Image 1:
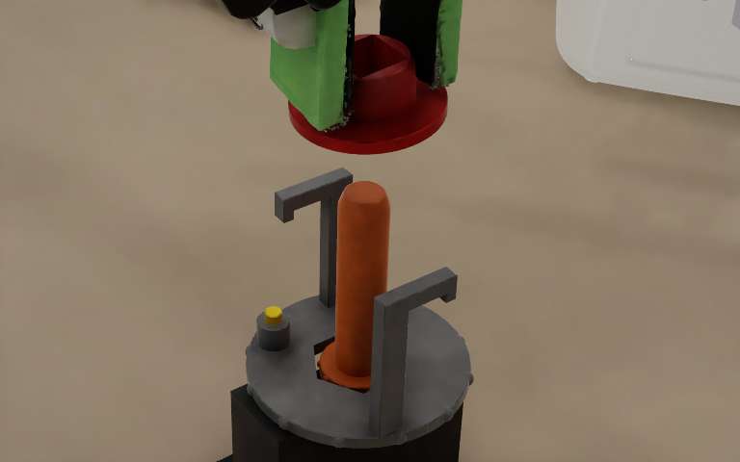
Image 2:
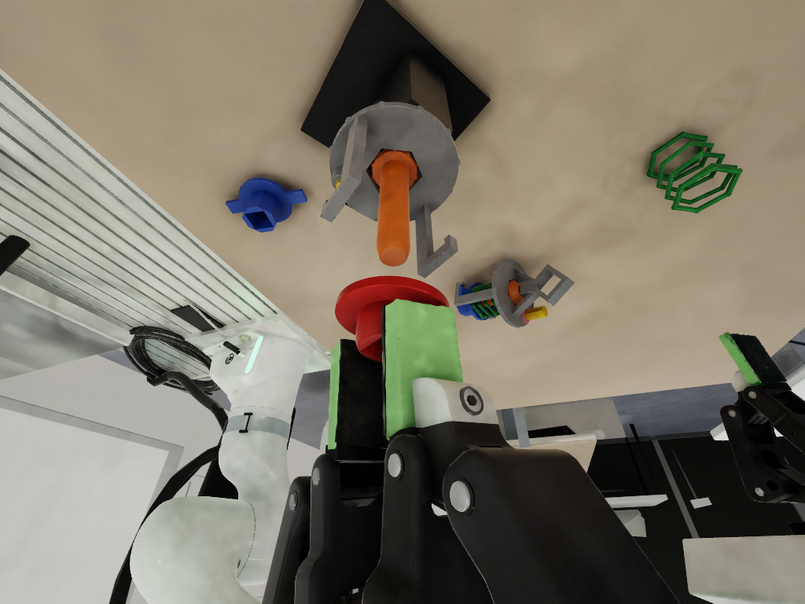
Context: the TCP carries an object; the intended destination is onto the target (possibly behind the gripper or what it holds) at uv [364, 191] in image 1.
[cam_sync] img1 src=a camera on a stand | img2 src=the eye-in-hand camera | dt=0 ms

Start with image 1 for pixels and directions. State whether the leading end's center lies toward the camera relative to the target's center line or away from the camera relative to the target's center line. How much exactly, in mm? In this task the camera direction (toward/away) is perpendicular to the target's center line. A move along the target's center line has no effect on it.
Toward, 0.3 mm
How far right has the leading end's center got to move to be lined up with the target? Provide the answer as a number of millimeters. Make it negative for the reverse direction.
-0.2
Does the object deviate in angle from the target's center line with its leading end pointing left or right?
Right
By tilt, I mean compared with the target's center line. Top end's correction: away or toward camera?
away
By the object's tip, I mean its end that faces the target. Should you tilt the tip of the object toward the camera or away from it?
toward
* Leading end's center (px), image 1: (368, 110)
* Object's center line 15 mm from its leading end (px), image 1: (366, 59)
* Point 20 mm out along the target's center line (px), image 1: (366, 126)
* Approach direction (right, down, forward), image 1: [-0.03, 0.81, 0.59]
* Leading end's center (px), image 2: (393, 309)
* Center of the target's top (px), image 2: (393, 257)
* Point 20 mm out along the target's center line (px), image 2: (392, 297)
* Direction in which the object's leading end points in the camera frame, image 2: [0.04, -0.83, 0.55]
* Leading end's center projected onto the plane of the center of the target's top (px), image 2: (393, 257)
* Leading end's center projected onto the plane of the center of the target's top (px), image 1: (365, 192)
